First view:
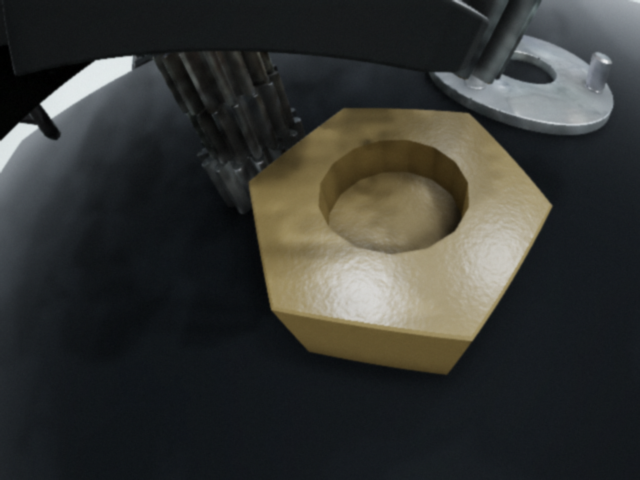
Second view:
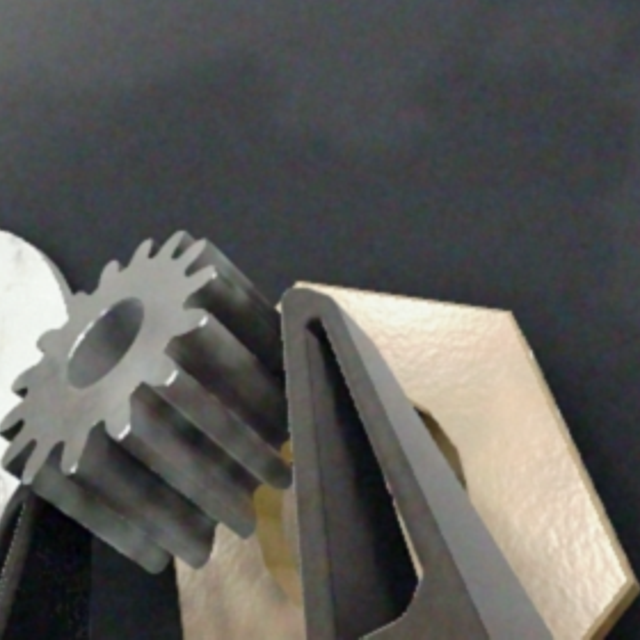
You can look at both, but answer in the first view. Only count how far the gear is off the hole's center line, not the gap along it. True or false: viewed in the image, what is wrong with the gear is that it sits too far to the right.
True

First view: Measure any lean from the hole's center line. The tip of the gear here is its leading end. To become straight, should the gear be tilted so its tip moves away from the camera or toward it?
It should be tilted so its tip moves away from the camera.

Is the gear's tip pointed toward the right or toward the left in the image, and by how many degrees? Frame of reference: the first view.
Toward the left, 25°

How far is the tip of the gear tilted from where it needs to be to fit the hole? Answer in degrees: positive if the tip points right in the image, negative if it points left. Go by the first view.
-25°

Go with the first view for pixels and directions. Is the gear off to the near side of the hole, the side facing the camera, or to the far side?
far

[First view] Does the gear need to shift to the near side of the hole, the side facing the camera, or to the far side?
near
